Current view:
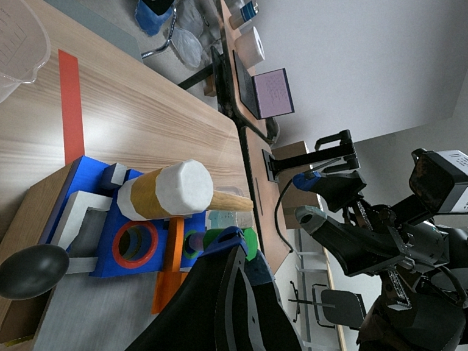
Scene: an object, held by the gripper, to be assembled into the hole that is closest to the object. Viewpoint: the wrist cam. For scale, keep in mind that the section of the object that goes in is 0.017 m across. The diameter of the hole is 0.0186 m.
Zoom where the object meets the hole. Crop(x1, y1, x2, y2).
crop(140, 180, 240, 280)
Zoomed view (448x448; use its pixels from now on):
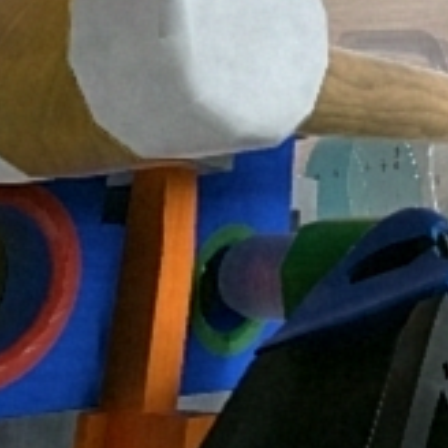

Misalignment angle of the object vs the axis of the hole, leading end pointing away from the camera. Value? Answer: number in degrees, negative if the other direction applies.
+8

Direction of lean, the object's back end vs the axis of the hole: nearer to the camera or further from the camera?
nearer

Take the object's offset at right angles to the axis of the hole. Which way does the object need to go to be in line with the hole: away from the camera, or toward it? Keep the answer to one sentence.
It needs to go away from the camera.

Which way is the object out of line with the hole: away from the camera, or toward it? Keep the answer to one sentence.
It is out of line toward the camera.

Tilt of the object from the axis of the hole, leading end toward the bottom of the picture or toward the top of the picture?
up

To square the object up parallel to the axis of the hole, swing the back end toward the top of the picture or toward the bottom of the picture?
up

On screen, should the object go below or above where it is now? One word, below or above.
below

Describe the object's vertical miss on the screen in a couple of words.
Too far up

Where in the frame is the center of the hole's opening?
(233, 288)

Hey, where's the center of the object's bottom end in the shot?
(244, 274)

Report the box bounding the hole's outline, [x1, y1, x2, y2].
[200, 241, 263, 337]

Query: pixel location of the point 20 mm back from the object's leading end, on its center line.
(310, 277)

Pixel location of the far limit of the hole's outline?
(264, 286)

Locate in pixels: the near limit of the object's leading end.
(216, 274)

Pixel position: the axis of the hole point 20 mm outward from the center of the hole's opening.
(305, 286)

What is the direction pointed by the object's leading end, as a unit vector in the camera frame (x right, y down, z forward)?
[-0.79, 0.20, 0.58]

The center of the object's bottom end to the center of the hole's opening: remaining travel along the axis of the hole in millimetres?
5.5 mm

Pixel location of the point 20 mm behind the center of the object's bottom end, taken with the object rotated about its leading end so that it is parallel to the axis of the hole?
(319, 271)

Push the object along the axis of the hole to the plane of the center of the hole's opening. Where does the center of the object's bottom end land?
(226, 275)

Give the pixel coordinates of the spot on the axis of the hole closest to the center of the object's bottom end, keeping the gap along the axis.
(252, 287)
